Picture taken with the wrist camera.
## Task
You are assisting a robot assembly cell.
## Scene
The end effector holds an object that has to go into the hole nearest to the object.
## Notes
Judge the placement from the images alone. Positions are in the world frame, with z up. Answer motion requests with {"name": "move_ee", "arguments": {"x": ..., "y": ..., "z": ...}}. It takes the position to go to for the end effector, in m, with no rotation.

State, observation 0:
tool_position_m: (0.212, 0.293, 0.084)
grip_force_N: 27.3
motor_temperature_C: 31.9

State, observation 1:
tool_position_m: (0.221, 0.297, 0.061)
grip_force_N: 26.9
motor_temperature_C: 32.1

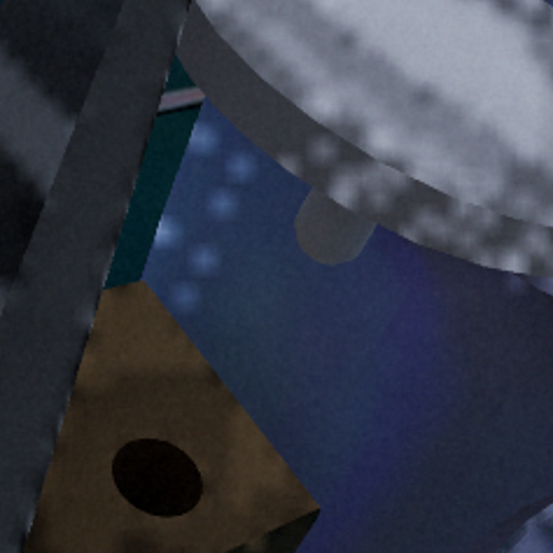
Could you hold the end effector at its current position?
{"name": "move_ee", "arguments": {"x": 0.221, "y": 0.297, "z": 0.061}}
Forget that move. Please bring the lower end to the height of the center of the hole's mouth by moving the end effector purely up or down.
{"name": "move_ee", "arguments": {"x": 0.221, "y": 0.297, "z": 0.040}}
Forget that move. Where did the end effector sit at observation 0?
(0.212, 0.293, 0.084)
